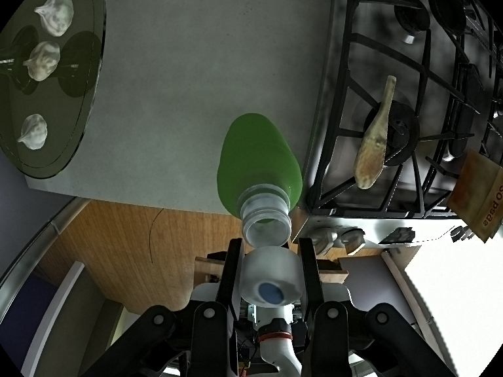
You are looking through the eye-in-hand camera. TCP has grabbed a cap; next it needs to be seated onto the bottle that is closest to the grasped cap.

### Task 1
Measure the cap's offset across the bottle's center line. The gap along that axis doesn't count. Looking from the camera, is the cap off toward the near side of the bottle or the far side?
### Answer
Far side
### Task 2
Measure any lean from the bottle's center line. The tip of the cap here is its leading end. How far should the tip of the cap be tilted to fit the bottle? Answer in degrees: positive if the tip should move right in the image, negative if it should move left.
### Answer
-6°
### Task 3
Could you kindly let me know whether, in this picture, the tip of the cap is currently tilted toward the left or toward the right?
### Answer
The tip is tilted toward the right.
